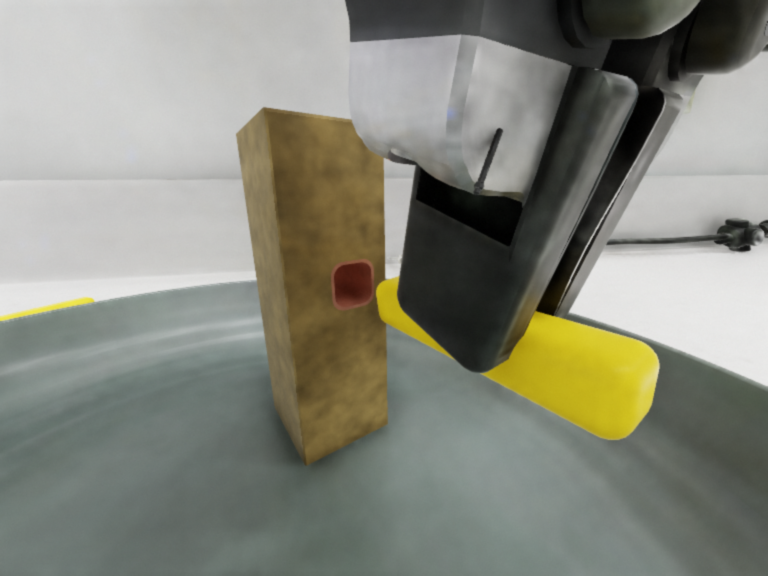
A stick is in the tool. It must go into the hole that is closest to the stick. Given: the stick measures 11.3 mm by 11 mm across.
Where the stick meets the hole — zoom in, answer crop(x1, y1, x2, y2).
crop(280, 220, 420, 360)
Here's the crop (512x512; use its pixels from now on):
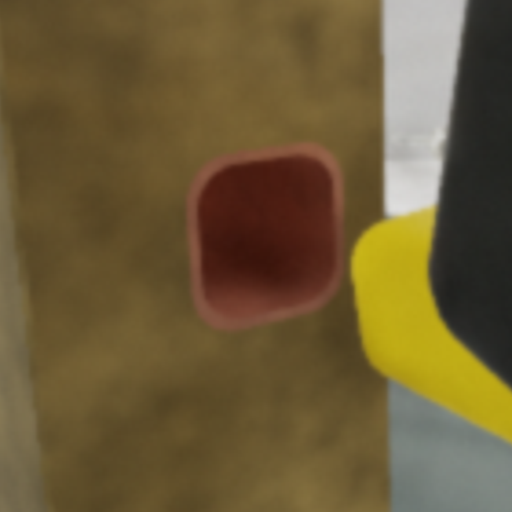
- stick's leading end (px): (405, 279)
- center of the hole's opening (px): (269, 236)
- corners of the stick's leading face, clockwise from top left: (334, 230), (454, 189), (469, 323), (355, 370)
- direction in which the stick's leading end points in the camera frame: [-0.56, -0.21, 0.80]
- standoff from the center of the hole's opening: 10.7 mm
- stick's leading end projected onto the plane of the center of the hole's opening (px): (325, 245)

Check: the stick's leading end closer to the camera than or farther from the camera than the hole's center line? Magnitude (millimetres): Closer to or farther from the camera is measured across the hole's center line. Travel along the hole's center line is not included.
farther, 5.0 mm

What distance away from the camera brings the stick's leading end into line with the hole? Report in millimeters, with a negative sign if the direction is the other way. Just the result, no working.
-5.0

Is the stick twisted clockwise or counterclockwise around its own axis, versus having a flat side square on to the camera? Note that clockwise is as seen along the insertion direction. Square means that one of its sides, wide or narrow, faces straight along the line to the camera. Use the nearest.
counterclockwise

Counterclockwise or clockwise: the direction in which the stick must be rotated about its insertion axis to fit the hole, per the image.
clockwise

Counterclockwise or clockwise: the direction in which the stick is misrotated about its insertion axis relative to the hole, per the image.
counterclockwise

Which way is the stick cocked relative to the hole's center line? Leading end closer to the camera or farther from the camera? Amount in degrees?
farther, 1 degree
